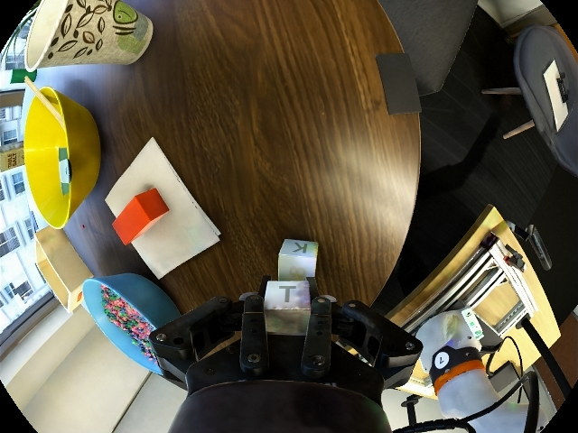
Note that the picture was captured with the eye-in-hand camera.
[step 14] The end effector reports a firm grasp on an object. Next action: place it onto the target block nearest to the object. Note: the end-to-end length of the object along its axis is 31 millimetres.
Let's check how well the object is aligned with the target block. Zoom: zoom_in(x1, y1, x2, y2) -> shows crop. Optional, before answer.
zoom_in(230, 230, 340, 340)
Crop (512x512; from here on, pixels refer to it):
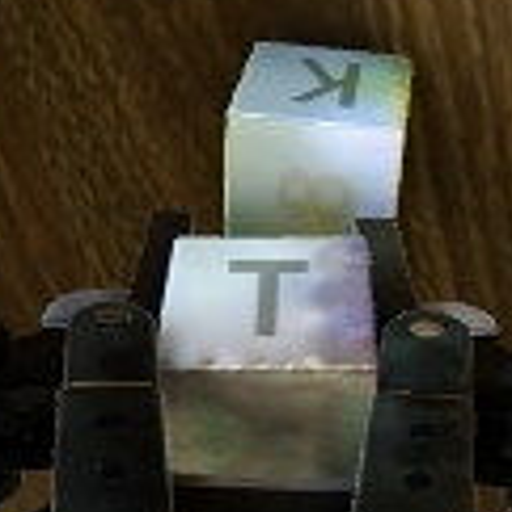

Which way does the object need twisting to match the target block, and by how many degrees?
Clockwise, 3°

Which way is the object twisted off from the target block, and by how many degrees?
Counterclockwise, 3°

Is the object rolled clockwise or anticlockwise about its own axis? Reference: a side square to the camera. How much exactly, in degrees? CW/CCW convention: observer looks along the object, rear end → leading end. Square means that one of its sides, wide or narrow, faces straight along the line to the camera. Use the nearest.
anticlockwise, 3°

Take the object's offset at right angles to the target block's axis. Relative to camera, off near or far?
Far

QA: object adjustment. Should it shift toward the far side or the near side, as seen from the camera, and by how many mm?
Near side, 10 mm

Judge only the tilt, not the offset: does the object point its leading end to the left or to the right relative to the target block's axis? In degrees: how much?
left, 8°

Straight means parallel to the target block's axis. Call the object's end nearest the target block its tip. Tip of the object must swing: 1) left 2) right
2

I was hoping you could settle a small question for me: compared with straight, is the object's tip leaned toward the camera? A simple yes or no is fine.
No

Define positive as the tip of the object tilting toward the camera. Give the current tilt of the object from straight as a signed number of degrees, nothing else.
-3

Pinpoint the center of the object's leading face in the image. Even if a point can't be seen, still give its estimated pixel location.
(272, 308)

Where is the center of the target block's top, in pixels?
(309, 195)

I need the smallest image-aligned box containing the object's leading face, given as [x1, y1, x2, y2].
[173, 232, 368, 375]

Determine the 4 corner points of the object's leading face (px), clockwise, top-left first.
(173, 232), (368, 233), (362, 375), (184, 373)

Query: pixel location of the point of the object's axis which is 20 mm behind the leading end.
(267, 393)

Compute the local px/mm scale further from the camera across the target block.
4.8

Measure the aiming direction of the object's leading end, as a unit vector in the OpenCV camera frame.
[0.03, -0.33, 0.95]

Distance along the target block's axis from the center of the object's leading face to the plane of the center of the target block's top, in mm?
20 mm

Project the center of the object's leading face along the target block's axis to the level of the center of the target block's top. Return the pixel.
(291, 236)
